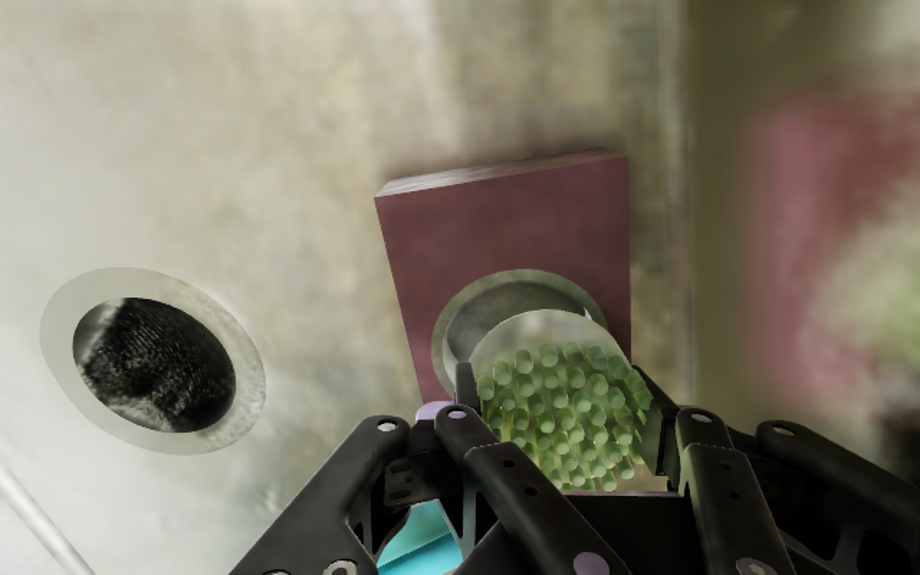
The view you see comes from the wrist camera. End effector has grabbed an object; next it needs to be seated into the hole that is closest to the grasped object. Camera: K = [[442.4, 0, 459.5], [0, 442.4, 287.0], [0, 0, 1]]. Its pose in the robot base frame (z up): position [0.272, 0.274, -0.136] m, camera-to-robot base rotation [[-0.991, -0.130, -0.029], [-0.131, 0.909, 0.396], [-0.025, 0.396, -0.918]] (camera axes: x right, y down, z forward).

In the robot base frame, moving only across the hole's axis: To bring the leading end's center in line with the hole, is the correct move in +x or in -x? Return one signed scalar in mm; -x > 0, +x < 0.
-8.9
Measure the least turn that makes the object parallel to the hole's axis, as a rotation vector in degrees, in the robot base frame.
[0, 1, 0]
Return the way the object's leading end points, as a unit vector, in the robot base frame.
[0.02, 0.00, -1.00]
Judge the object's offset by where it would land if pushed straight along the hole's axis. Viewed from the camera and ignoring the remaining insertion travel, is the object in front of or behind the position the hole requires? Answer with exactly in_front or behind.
behind
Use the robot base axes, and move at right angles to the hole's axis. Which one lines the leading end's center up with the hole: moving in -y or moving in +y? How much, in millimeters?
3.8 mm -y
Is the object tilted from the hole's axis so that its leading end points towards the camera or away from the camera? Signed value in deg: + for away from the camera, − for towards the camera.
-1
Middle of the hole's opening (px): (519, 352)
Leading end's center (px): (542, 374)
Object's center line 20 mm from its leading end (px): (551, 407)
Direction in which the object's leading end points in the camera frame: [0.00, -0.40, 0.92]
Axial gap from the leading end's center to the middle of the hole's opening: 8.3 mm
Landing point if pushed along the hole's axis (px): (539, 362)
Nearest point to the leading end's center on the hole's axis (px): (521, 363)
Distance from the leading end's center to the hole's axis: 9.6 mm
